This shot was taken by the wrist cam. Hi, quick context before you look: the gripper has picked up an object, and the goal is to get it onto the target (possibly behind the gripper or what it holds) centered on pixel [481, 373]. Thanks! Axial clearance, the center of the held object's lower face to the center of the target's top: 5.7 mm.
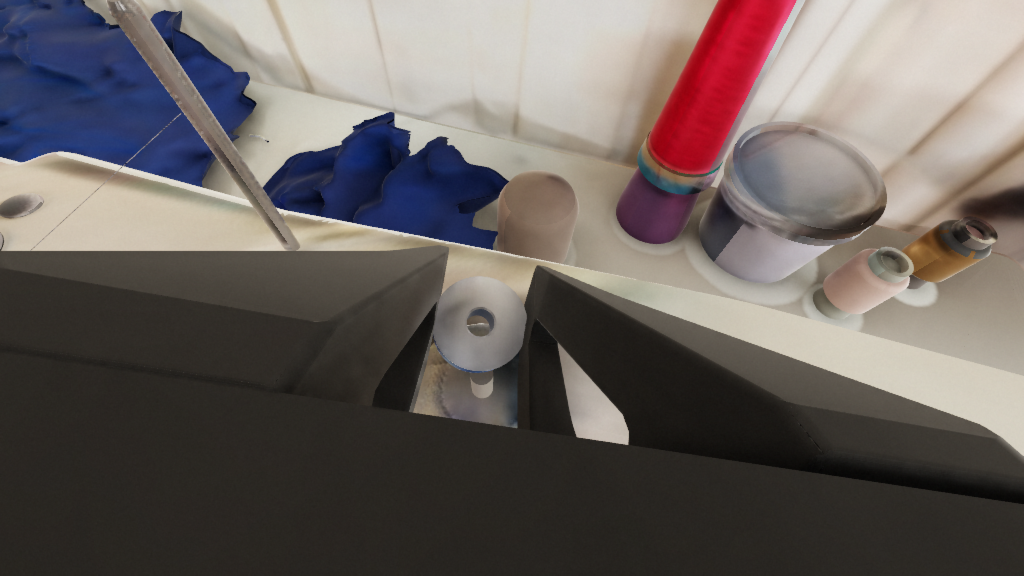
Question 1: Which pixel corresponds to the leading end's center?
(476, 328)
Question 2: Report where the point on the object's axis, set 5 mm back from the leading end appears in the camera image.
(479, 325)
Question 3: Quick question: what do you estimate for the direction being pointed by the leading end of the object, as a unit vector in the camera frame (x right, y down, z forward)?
[-0.17, 0.23, 0.96]
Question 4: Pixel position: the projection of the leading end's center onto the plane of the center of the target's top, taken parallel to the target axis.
(477, 337)
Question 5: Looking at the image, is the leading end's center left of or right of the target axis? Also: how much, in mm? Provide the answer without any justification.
0 mm
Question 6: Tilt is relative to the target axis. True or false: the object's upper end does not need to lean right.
true
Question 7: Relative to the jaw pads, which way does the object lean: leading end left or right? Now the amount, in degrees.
0°
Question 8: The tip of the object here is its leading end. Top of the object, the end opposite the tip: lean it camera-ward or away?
Away
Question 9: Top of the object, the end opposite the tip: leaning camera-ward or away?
Camera-ward
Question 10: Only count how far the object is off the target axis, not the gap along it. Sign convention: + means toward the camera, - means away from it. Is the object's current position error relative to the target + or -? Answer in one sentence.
The error is -.
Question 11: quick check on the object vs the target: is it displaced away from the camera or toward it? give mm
away from the camera, 9 mm
